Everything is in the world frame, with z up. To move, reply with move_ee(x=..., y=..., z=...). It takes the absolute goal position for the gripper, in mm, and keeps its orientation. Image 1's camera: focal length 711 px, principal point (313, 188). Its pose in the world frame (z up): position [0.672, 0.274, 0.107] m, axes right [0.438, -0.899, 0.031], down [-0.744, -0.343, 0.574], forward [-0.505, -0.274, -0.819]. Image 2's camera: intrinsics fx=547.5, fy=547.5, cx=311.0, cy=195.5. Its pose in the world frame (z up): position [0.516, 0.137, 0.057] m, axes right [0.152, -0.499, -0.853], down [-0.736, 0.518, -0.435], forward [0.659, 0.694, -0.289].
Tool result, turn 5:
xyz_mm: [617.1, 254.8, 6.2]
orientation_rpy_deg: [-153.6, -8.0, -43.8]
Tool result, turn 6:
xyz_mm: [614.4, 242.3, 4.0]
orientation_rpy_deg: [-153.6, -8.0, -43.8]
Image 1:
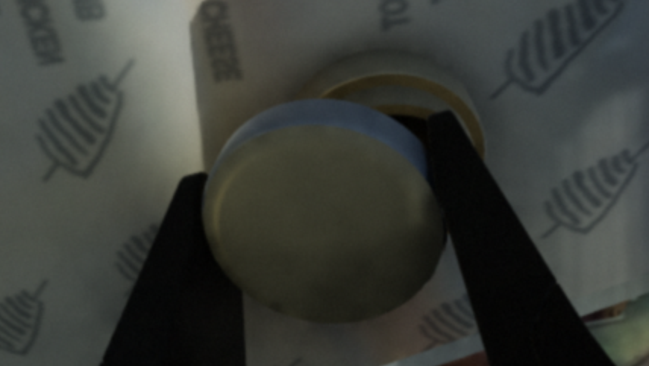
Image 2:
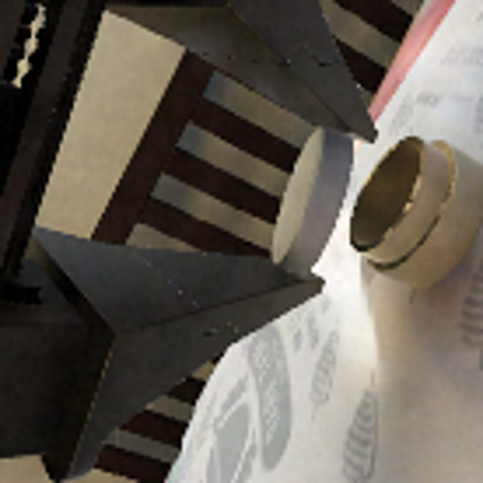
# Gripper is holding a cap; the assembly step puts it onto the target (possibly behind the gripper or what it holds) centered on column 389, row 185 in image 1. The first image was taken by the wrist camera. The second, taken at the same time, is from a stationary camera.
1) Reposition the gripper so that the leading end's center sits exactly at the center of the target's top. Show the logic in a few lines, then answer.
Now at [614.4, 242.3, 4.0]
Move by [1.8, -12.2, -10.5]
x: 614.4 + 1.8 = 616.2
y: 242.3 - 12.2 = 230.1
z: 4.0 - 10.5 = -6.5
So: move_ee(x=616.2, y=230.1, z=-6.5)

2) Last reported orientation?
[-153.6, -8.0, -43.8]
